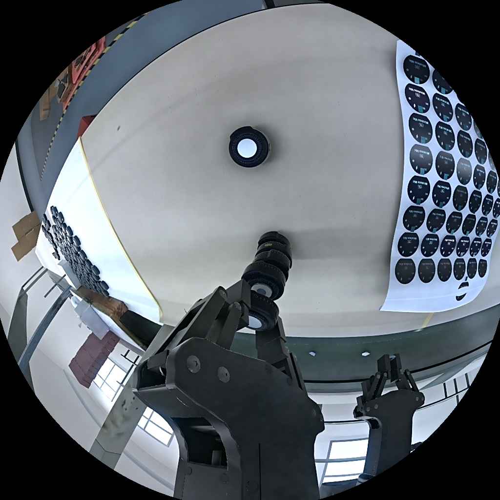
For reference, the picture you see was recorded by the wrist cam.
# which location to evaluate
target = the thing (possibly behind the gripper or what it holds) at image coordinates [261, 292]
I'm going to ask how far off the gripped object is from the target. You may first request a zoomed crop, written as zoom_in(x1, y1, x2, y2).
zoom_in(200, 240, 300, 340)
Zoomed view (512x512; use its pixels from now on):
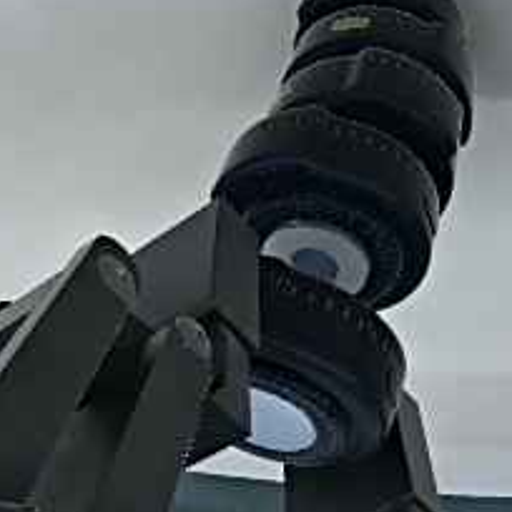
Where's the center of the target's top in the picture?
(313, 266)
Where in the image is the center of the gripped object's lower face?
(289, 335)
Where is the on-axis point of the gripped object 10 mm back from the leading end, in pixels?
(261, 400)
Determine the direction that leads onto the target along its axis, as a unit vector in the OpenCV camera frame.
[0.27, -0.55, 0.79]
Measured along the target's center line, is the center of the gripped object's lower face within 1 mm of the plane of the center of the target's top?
no
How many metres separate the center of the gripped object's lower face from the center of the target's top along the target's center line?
0.0107 m
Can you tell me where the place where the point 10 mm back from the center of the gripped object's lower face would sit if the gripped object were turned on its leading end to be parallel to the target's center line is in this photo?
(268, 400)
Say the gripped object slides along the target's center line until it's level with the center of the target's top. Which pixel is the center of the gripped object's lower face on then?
(309, 273)
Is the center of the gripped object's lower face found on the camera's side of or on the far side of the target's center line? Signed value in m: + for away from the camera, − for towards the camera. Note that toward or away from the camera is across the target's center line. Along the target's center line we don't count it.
0.0016
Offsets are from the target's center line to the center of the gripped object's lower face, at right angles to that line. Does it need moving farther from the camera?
No.
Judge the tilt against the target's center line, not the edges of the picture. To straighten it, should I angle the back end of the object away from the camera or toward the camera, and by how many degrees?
Toward the camera, 4 degrees
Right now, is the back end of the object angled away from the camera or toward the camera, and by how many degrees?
Away from the camera, 4 degrees
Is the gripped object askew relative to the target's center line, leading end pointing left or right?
right
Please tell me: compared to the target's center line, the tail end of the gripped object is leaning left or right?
left
